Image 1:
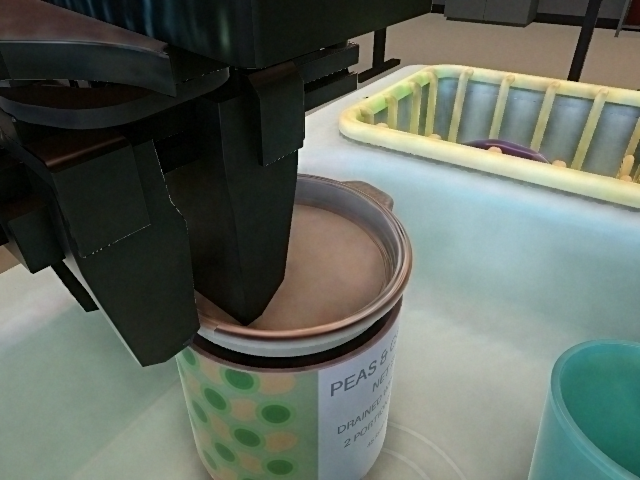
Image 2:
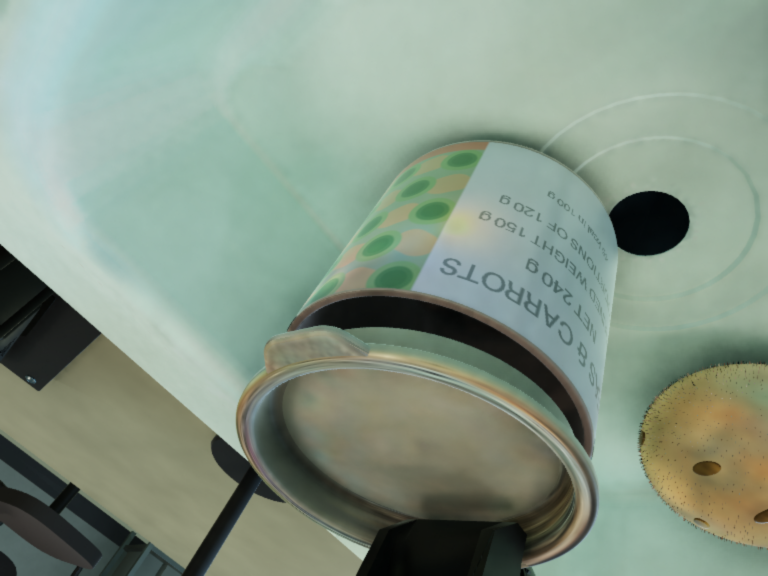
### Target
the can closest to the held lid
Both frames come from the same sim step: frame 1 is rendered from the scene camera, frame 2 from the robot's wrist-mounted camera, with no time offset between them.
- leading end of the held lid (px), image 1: (282, 266)
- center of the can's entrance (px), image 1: (285, 282)
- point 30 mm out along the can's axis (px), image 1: (280, 182)
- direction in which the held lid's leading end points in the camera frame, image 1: [-0.04, 0.78, 0.63]
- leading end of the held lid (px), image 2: (415, 438)
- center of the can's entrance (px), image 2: (423, 414)
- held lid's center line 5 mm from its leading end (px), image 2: (409, 461)
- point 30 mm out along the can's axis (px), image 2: (364, 561)
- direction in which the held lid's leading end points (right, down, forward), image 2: [0.26, -0.64, 0.72]
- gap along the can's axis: 5.5 mm
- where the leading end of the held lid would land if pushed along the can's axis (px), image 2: (424, 415)
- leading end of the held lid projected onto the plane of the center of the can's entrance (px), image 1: (283, 283)
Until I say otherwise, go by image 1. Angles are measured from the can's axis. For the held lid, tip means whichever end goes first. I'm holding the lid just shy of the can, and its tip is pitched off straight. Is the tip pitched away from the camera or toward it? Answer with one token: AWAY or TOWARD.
AWAY
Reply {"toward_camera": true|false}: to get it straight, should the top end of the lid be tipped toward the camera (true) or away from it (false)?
{"toward_camera": false}
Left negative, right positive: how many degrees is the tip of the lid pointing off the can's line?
-1.8°
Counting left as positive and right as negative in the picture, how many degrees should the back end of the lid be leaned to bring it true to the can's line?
1.8°
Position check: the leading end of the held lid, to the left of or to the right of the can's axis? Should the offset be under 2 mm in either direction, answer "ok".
ok
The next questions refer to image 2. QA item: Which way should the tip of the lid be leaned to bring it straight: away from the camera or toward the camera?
The tip should be leaned 1.8° toward the camera.
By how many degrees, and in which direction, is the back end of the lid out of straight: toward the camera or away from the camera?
1.8°, toward the camera
